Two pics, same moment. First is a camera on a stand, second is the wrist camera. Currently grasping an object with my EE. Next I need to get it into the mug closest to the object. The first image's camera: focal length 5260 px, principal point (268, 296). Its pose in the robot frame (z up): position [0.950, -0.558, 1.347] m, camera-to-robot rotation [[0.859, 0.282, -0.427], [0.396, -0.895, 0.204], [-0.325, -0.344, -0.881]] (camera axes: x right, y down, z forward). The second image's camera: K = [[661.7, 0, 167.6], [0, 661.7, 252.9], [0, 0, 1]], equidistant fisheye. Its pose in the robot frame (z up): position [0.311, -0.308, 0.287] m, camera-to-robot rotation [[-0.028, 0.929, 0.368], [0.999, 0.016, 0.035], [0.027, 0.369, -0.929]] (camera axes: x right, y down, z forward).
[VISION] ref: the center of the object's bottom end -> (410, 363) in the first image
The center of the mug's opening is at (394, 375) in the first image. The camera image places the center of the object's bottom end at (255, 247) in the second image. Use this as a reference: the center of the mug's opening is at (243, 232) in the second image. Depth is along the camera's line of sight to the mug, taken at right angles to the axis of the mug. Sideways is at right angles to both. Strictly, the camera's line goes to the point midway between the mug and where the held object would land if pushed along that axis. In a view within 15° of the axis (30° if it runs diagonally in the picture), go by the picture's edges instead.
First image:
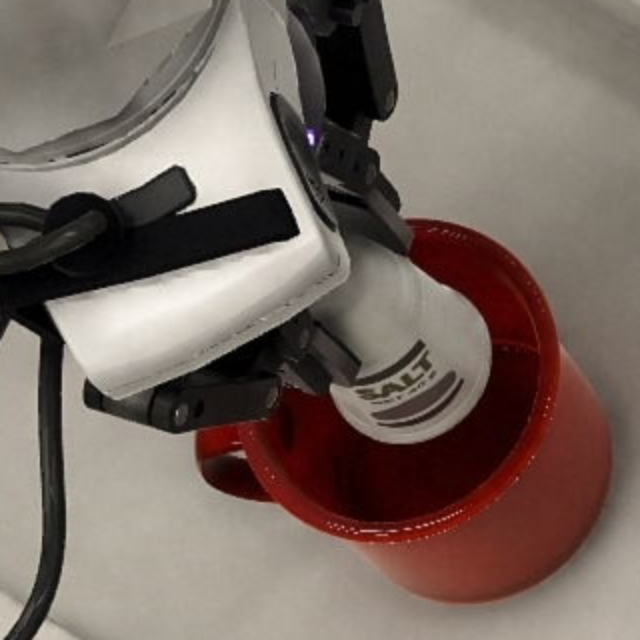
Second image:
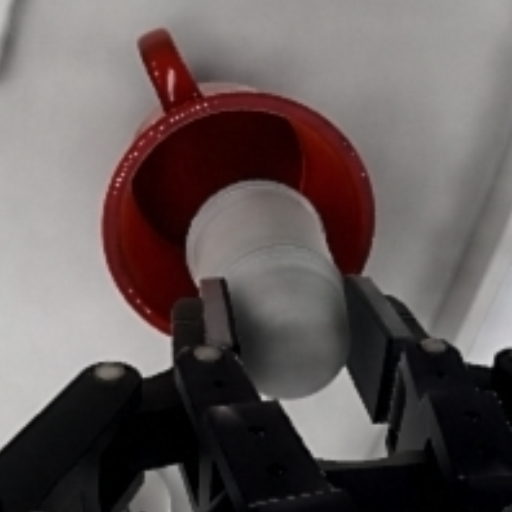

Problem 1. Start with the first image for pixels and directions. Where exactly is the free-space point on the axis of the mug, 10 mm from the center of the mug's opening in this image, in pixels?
(383, 363)
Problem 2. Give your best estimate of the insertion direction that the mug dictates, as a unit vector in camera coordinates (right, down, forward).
[0.33, 0.34, 0.88]
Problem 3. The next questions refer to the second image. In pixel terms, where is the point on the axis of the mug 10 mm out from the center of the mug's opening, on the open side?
(247, 243)
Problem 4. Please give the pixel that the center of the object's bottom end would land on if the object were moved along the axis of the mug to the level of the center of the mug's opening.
(254, 244)
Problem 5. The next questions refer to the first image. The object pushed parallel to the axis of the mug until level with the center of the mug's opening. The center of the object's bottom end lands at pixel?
(413, 366)
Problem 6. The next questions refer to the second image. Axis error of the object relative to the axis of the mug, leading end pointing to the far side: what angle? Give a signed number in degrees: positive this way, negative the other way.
0.7
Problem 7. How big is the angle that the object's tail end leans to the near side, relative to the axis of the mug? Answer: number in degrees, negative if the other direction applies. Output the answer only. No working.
0.7
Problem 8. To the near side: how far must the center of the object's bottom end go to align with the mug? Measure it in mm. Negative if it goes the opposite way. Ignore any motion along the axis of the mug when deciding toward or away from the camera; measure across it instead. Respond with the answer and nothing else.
5.4
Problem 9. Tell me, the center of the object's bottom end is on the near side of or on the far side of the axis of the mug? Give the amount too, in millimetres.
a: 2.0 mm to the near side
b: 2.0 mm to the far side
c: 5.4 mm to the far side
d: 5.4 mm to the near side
c
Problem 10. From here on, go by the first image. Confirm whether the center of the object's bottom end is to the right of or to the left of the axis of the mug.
right
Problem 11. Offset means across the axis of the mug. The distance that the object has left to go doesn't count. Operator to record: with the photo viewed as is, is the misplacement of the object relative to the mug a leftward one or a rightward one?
Rightward
